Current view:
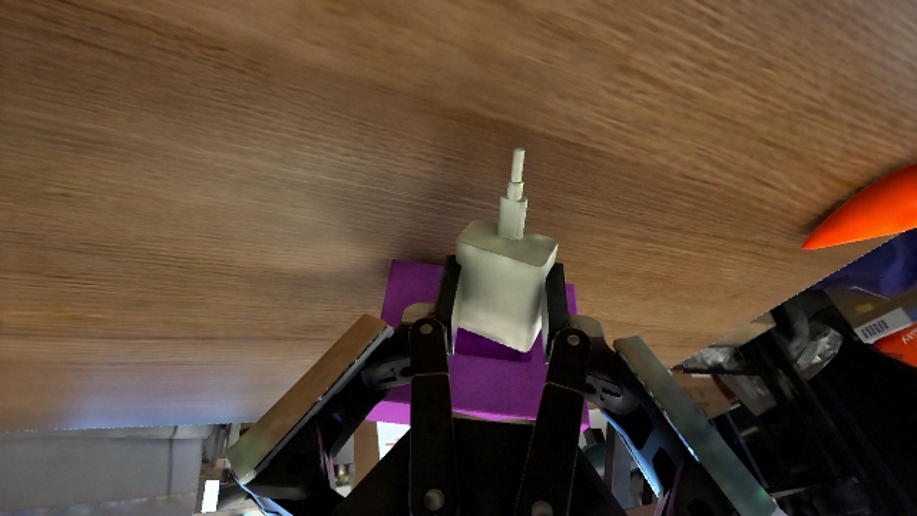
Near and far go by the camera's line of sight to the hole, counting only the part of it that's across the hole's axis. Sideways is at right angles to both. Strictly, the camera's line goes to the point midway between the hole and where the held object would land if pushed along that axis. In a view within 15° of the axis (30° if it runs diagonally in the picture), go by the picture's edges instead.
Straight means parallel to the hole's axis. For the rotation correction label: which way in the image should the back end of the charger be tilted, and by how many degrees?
Right, 12°
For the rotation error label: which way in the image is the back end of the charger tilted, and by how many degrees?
Left, 12°
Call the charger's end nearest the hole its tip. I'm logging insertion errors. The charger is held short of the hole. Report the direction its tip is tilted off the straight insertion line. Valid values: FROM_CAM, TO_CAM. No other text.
TO_CAM
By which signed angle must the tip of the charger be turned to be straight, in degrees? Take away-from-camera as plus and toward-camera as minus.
+11°
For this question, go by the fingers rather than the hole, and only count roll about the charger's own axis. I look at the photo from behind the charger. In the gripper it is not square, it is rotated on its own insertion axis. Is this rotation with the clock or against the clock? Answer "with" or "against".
with
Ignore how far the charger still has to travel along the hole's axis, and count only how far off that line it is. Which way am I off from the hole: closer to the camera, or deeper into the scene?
Closer to the camera.
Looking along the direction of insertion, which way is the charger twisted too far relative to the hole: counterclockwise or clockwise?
clockwise
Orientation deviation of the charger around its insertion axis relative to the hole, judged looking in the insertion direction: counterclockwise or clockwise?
clockwise
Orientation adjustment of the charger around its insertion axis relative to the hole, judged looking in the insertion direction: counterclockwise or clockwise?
counterclockwise
